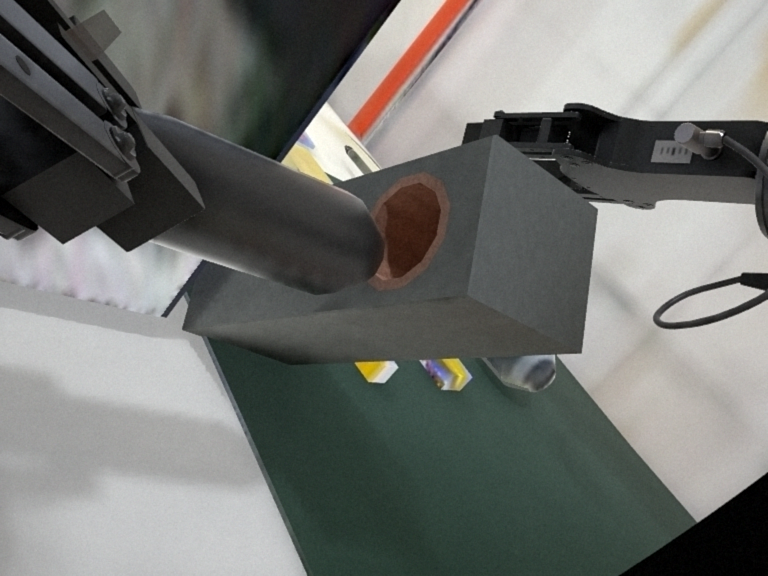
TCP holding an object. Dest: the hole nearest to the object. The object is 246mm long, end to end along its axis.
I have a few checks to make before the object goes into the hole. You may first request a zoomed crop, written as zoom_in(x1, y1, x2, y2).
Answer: zoom_in(160, 100, 500, 440)
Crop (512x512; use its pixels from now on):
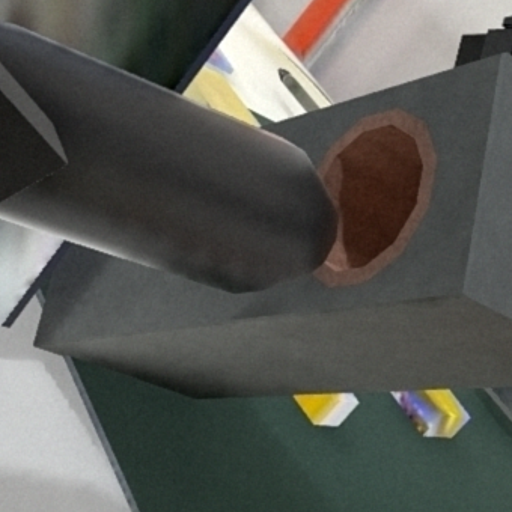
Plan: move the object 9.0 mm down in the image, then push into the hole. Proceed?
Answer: Not yet. That move goes the wrong way. Tilt the object's rear end 5 degrees up in the image and 5 degrees away from the camera, pivoting on its leading end. Shift the object 9.0 mm up in the image. Then guide it straight in.
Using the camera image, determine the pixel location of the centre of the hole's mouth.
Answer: (363, 197)
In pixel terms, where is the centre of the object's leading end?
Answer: (306, 233)
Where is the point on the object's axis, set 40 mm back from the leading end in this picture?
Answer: (83, 151)
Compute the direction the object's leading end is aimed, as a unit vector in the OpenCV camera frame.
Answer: [0.70, 0.24, 0.67]
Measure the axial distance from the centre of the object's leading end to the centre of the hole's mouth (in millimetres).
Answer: 6.9 mm
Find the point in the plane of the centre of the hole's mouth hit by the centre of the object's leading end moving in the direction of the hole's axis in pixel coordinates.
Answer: (338, 249)
